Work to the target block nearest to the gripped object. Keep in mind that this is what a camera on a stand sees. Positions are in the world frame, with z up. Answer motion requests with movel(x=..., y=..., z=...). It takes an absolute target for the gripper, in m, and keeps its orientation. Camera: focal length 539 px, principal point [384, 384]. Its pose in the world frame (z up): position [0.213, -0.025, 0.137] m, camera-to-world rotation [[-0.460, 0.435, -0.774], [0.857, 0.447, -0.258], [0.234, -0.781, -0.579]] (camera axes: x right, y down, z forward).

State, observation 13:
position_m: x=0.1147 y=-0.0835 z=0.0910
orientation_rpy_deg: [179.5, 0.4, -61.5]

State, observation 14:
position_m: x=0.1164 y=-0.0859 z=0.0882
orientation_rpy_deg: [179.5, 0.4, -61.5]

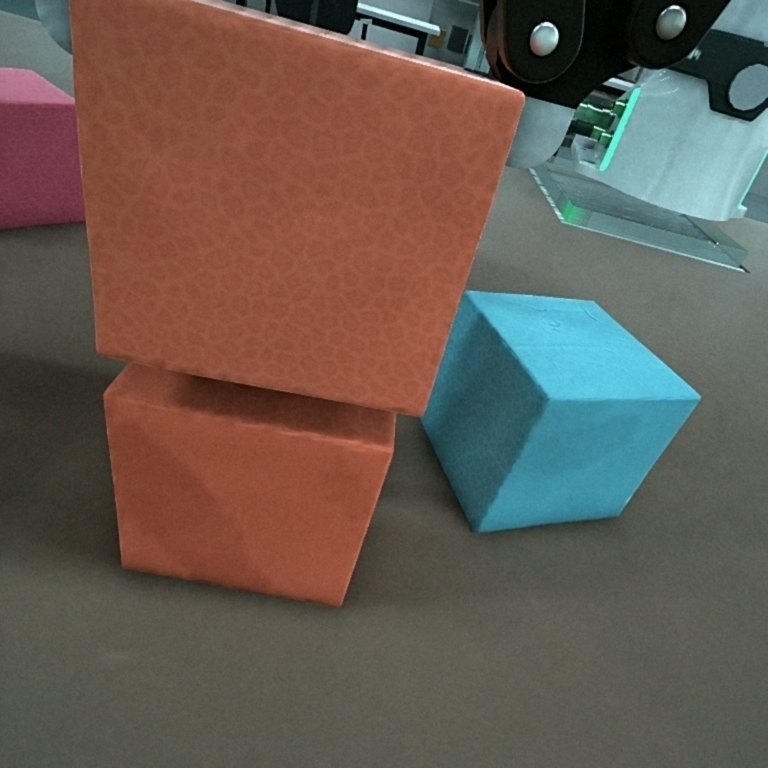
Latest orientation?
[179.5, 0.4, -61.5]

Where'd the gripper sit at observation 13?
x=0.1147 y=-0.0835 z=0.0910

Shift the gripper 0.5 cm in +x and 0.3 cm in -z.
movel(x=0.1214, y=-0.0859, z=0.0852)

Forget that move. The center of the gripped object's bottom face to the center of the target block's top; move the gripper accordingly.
movel(x=0.1118, y=-0.0877, z=0.0789)
